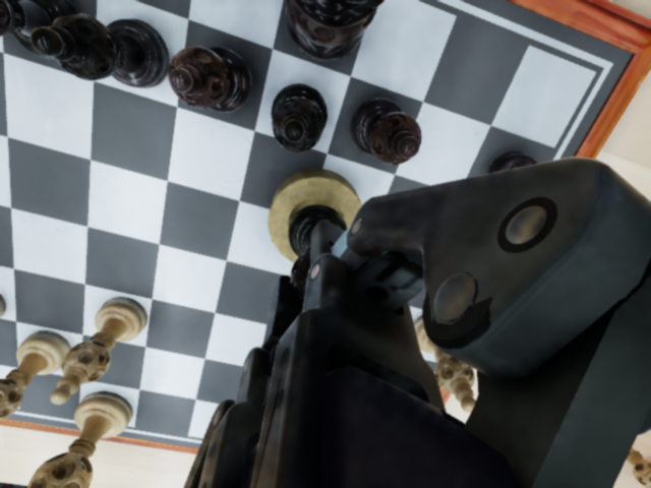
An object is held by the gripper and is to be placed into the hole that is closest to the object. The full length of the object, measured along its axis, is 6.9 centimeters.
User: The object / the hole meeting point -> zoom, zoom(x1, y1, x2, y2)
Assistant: zoom(240, 140, 370, 270)
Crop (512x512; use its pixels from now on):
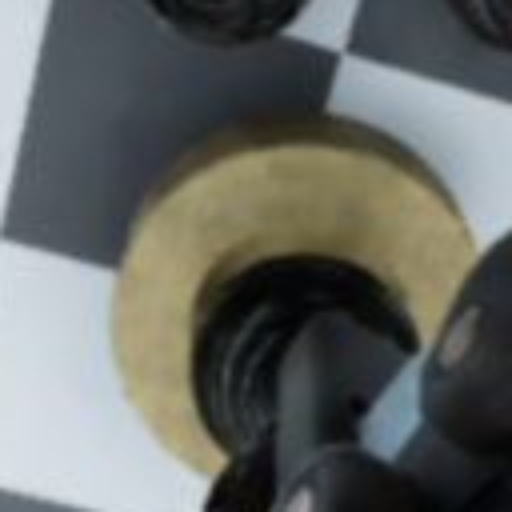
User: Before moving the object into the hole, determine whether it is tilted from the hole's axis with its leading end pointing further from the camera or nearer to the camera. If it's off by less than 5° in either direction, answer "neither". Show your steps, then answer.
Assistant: Leading end at (307, 359)
10 mm back along its center line: (308, 392)
If it were straight, that would be at (310, 392)
The difference has a component of 0.8 px further from the camera
At about 7.85 px/mm, that's 0.8 / 7.85 = 0.1 mm
Its back end leans asin(0.1 / 10) = 1° that way, so its leading end points nearer to the camera
=> neither
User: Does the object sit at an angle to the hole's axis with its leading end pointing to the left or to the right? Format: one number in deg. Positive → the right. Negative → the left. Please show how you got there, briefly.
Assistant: Leading end at (307, 359)
10 mm back along its center line: (308, 392)
If it were straight, that would be at (310, 392)
The difference has a component of 1.7 px to the left
At about 8.58 px/mm, that's 1.7 / 8.58 = 0.2 mm
Its back end leans asin(0.2 / 10) = 1° that way, so its leading end points to the right
=> +1
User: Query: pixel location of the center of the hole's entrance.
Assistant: (303, 334)
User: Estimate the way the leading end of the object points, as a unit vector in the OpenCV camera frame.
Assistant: [-0.03, -0.42, 0.91]
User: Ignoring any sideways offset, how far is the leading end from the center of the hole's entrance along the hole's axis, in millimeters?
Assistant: 15.1 mm
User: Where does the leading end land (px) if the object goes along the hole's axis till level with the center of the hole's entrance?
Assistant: (304, 316)
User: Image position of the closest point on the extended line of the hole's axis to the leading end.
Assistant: (306, 378)
